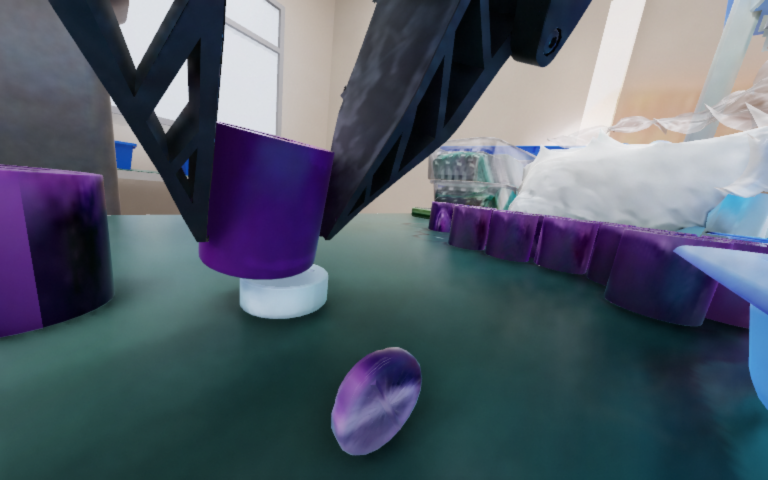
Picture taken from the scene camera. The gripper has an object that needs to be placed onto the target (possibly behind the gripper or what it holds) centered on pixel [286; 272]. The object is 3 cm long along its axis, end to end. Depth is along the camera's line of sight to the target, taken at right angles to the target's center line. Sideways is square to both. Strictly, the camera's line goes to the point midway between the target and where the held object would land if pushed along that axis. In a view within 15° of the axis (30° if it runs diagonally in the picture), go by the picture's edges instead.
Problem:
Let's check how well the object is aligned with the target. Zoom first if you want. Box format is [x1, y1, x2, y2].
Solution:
[90, 80, 350, 340]
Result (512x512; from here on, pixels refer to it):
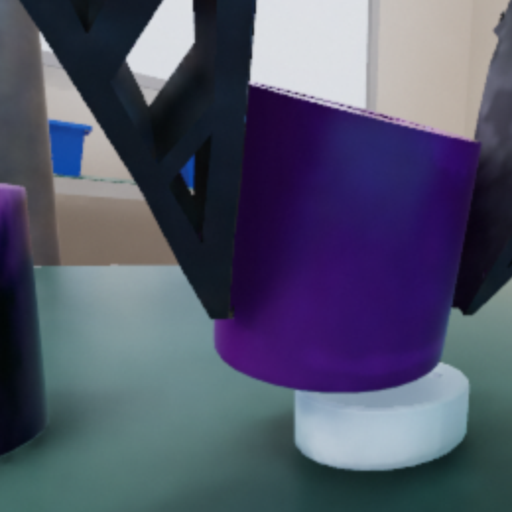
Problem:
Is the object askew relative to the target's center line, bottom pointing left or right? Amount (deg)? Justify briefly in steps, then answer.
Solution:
Bottom at (339, 342)
30 mm back along its center line: (365, 111)
If it were straight, that would be at (343, 109)
The difference has a component of 23.1 px right
At about 9.27 px/mm, that's 23.1 / 9.27 = 2.5 mm
Its top leans asin(2.5 / 30) = 5° that way, so its bottom points left
Answer: 5° left
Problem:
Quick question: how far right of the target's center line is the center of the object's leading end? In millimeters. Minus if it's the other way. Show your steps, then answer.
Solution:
Bottom at (339, 342), target at (387, 378)
Gap along the axis ≈ 5.3 mm
Pushed straight on, it lands at (338, 379)
Its miss has a component of 48.7 px left
Scale that way ≈ 7.79 px/mm
Offset = 48.7 / 7.79 = 6.3 mm
Answer: -6.3
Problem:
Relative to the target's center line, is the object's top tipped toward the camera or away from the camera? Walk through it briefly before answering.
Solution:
If it were straight, the object would be seen about 74° from end-on
It's seen about 64° from end-on
Its top leans 74 - 64 = 10° toward the camera, so its bottom points away from the camera
Answer: toward
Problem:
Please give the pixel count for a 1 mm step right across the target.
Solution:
7.5
